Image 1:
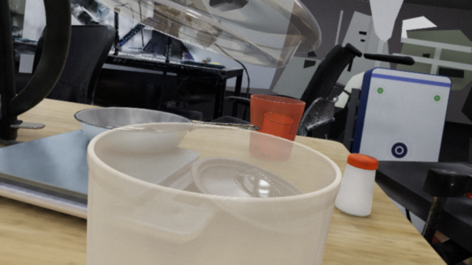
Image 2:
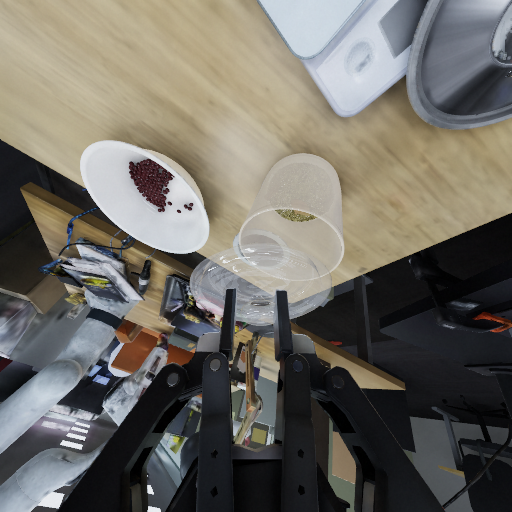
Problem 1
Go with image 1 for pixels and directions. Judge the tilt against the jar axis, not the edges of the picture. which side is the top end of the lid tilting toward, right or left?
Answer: right

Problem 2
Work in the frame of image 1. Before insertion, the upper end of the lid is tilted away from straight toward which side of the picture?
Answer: Right

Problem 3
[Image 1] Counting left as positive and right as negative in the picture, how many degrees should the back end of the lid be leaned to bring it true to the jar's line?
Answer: 13°

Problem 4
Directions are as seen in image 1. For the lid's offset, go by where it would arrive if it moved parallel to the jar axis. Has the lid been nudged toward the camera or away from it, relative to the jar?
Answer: Away from it

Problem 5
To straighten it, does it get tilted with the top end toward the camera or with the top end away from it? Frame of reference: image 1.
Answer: Top toward

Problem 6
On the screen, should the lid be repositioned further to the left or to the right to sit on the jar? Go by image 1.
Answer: It should be repositioned further to the right.

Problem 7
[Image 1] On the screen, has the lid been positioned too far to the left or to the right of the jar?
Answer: It has been positioned too far to the left.

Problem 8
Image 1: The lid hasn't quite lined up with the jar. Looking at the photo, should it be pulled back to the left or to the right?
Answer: It should be pulled back to the right.
